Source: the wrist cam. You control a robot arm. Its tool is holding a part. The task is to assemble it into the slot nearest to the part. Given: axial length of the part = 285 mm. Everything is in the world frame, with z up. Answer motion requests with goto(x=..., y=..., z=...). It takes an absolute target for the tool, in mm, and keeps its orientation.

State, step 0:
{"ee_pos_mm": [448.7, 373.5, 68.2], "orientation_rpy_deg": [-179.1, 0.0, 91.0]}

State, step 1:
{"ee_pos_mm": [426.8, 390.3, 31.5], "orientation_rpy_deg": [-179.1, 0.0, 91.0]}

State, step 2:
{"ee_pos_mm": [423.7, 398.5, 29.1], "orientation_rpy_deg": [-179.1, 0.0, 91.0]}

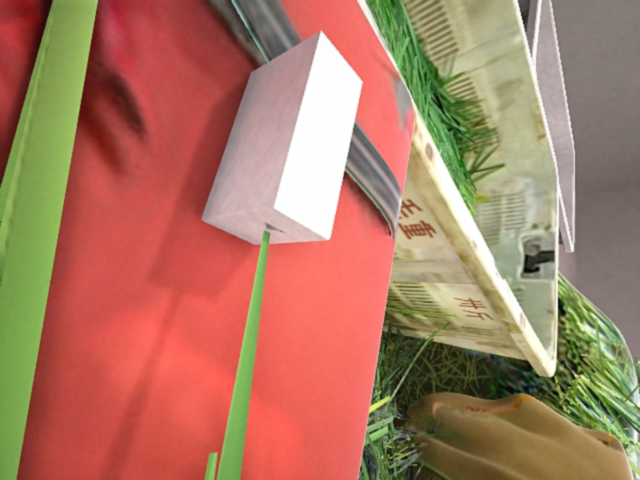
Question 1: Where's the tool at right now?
[423.7, 398.5, 29.1]
